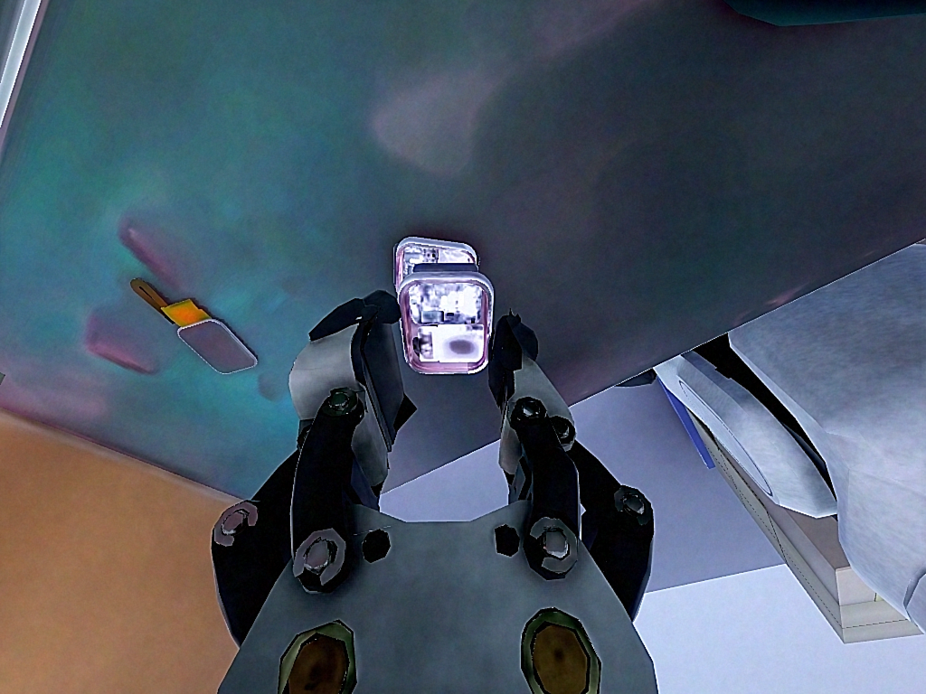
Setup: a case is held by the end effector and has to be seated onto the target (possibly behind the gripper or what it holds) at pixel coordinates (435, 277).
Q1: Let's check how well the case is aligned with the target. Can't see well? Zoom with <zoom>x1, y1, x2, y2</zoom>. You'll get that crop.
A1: <zoom>330, 160, 550, 380</zoom>
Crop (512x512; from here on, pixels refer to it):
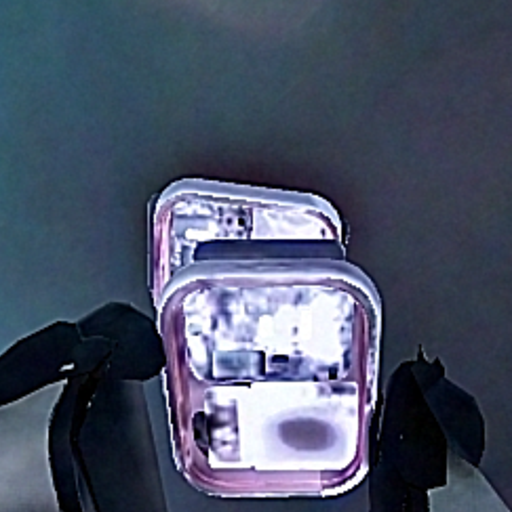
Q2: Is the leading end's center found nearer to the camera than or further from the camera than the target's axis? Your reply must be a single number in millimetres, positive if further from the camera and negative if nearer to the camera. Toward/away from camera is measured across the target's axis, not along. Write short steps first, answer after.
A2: Leading end at (273, 365), target at (244, 273)
Gap along the axis ≈ 48.1 mm
Pushed straight on, it lands at (277, 260)
Its miss has a component of 16.6 px nearer to the camera
Scale that way ≈ 3.79 px/mm
Offset = 16.6 / 3.79 = 4.4 mm
Answer: -4.4
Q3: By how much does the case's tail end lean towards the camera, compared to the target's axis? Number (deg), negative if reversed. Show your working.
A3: If it were straight, the case would be seen about 32° from end-on
It's seen about 27° from end-on
Its tail end leans 32 - 27 = 5° nearer to the camera, so its leading end points further from the camera
Answer: 5
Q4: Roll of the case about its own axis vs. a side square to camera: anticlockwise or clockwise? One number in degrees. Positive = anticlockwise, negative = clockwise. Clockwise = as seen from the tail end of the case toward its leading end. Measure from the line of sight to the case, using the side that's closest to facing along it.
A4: 5
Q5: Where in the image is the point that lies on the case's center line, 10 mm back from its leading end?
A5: (271, 390)
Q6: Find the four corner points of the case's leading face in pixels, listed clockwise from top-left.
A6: (171, 237), (365, 236), (356, 469), (196, 471)
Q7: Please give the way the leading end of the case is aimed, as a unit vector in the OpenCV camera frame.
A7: [-0.02, -0.54, 0.84]
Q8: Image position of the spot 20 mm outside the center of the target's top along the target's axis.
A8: (240, 312)
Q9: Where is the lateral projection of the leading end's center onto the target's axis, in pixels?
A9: (232, 380)
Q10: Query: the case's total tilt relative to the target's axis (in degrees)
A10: 5 degrees
